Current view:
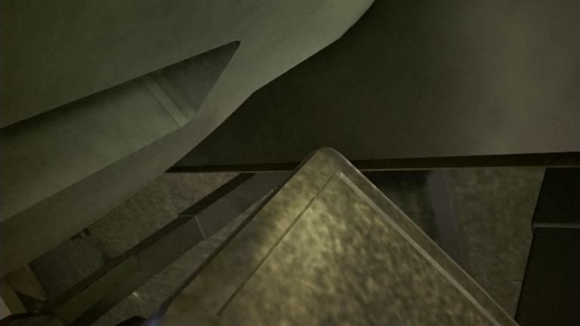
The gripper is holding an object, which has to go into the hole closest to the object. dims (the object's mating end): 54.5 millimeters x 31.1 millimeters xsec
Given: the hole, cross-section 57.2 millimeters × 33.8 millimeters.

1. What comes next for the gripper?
Tilt the object's tail end 4° to the left and 2° away from the viewer, pivoting on its leading end. Roll it 2° anticlockwise, as seen from its tail end. Shift the object 3.4 mm to the left. Then slide it straight in.
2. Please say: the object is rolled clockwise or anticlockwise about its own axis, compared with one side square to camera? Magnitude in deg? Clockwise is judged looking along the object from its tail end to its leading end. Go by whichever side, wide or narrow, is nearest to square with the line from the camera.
33° clockwise
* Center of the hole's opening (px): (112, 132)
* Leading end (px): (224, 237)
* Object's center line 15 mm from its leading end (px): (280, 293)
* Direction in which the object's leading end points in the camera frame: [-0.70, -0.71, 0.04]
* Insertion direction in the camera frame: [-0.65, -0.76, 0.02]
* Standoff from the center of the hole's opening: 29.0 mm
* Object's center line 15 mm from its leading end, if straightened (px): (275, 297)
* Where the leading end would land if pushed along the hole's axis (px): (127, 121)
